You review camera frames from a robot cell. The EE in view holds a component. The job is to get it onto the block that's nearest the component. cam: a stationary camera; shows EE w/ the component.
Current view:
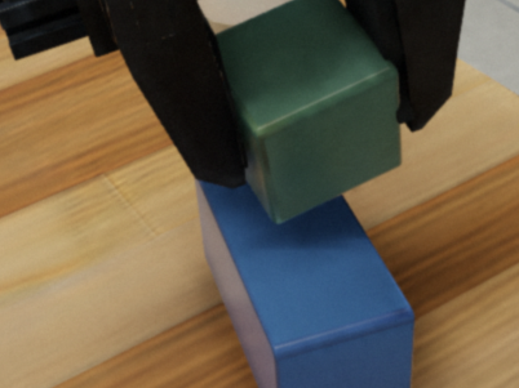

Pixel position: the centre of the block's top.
[293, 232]

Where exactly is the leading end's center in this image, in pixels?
[308, 150]

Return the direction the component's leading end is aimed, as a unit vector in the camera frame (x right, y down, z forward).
[0.17, 0.62, 0.77]

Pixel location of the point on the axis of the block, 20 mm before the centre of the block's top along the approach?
[288, 159]

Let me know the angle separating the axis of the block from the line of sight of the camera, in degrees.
47 degrees

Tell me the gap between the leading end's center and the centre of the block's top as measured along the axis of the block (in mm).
11.9 mm

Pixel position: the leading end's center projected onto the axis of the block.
[290, 190]

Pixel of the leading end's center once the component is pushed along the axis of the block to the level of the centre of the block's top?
[310, 192]

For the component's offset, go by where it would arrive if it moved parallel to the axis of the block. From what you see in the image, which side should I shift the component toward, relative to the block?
The left

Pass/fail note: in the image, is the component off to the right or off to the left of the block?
Off to the right

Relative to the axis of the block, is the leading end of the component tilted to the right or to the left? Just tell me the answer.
right

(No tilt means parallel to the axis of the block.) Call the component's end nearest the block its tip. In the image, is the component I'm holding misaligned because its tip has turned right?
Yes

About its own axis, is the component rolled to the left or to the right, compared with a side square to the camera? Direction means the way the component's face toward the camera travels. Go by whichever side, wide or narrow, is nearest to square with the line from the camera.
right

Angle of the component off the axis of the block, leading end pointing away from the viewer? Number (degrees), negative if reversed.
14

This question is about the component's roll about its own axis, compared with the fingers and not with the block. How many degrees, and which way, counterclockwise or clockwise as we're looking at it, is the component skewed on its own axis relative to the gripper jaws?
7 degrees counterclockwise

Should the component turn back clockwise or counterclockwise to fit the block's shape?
clockwise

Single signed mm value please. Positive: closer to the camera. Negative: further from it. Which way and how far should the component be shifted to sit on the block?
12.9

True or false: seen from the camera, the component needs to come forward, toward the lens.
True

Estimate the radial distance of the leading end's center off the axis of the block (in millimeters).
13.5 mm
